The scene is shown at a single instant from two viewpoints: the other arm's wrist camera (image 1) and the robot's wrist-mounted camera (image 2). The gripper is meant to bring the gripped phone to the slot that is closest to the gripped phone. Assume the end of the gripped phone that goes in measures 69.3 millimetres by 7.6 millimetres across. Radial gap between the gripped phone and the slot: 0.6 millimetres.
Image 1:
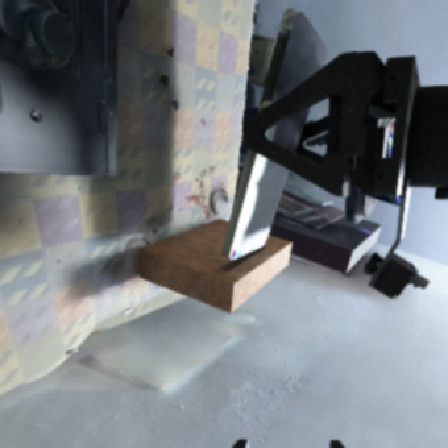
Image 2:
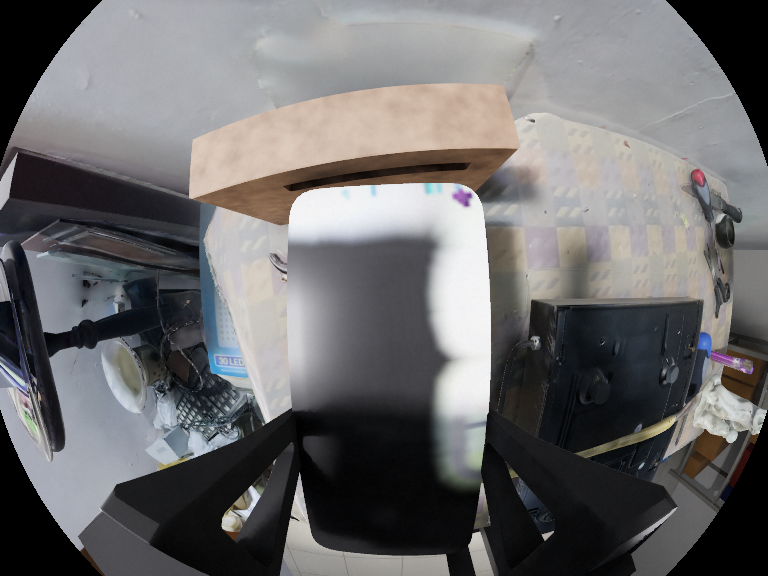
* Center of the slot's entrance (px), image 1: [244, 256]
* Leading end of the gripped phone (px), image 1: [244, 251]
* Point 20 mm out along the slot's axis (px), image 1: [247, 235]
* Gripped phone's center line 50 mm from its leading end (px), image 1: [261, 194]
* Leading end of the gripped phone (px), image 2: [384, 187]
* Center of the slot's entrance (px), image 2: [375, 173]
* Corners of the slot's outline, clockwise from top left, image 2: [282, 186], [471, 162], [466, 169], [290, 191]
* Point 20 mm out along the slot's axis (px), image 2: [381, 225]
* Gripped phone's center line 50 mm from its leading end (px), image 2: [387, 327]
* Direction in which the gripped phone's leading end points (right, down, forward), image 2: [-0.02, -1.00, 0.06]
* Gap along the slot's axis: 0.0060 m
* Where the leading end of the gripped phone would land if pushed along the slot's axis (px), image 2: [382, 172]
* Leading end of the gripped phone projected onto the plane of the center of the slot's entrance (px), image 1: [243, 257]
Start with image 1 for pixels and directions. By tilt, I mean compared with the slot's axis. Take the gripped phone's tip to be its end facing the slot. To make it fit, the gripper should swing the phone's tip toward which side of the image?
Right
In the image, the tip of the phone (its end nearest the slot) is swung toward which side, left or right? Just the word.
left
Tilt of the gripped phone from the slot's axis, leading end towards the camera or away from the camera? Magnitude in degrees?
Towards, 1°
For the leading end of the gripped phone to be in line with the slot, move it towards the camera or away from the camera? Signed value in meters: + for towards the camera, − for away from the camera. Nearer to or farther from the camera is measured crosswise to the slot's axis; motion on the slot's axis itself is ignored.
-0.0026
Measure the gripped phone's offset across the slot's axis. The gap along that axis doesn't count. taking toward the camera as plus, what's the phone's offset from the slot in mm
+2.6 mm
